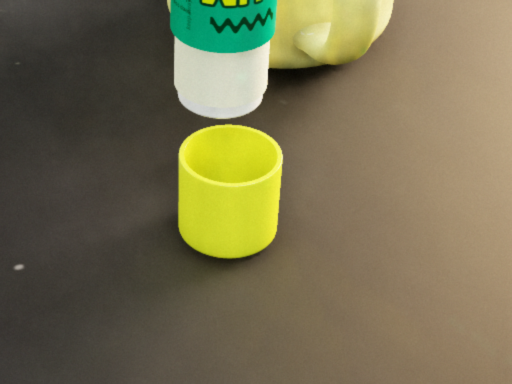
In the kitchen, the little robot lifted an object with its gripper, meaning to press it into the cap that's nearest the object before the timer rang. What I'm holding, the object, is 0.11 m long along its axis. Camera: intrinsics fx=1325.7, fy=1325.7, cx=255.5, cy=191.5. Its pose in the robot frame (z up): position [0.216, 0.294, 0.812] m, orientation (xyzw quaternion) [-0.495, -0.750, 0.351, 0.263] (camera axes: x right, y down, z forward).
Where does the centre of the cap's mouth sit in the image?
(230, 154)
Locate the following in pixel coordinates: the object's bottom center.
(220, 96)
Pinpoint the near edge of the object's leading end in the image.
(219, 120)
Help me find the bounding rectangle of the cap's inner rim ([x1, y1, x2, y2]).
[184, 127, 277, 182]
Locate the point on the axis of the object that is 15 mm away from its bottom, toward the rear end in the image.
(221, 52)
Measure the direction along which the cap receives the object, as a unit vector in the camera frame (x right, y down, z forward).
[-0.05, 0.79, 0.61]
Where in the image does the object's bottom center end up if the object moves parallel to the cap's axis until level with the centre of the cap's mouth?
(218, 138)
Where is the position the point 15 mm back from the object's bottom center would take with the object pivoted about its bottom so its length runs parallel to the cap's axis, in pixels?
(221, 52)
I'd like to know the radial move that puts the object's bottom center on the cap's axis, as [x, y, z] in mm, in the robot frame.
[5.7, 6.3, 0.0]
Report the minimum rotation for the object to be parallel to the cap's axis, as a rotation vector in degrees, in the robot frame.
[0, 1, 0]
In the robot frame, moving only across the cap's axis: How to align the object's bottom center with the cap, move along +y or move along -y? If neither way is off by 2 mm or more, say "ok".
+y
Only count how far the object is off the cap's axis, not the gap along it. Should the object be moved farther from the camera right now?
No
